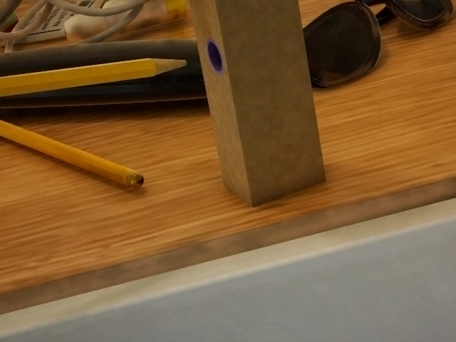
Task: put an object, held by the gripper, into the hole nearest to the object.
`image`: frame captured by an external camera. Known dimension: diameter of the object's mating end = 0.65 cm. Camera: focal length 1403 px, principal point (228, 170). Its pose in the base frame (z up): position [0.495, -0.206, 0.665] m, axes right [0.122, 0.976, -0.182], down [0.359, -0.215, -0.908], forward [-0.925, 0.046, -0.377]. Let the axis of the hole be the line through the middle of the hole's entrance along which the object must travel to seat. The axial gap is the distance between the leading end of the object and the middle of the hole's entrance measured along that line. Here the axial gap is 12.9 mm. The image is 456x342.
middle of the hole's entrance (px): (214, 56)
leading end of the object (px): (185, 62)
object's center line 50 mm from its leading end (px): (66, 78)
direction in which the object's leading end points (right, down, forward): [0.88, -0.15, 0.45]
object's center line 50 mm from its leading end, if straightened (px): (66, 100)
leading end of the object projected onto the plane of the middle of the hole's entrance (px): (215, 53)
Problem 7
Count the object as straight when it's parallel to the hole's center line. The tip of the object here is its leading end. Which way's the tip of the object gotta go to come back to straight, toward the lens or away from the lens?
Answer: Toward
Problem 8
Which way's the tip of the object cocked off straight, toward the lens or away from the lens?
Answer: Away
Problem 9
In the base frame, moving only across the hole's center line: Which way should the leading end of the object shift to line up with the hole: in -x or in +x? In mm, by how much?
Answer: -x, 0.8 mm
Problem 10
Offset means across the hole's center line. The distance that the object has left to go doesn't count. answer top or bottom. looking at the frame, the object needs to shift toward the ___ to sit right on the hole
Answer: bottom
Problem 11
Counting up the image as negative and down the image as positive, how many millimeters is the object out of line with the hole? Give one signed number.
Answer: -1.2 mm
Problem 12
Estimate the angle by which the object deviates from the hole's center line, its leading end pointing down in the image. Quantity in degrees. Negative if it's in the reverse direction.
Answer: +9
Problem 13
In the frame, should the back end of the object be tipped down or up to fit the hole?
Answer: down
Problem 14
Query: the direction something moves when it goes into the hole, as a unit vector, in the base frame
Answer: [-0.30, 0.95, 0.00]
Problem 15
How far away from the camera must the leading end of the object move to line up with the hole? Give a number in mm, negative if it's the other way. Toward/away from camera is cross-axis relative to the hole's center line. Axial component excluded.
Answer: +1.4
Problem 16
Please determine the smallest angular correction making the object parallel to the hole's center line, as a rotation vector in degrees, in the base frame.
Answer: [11, 3, -4]
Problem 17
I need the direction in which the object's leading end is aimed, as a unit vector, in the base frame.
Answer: [-0.36, 0.91, -0.20]
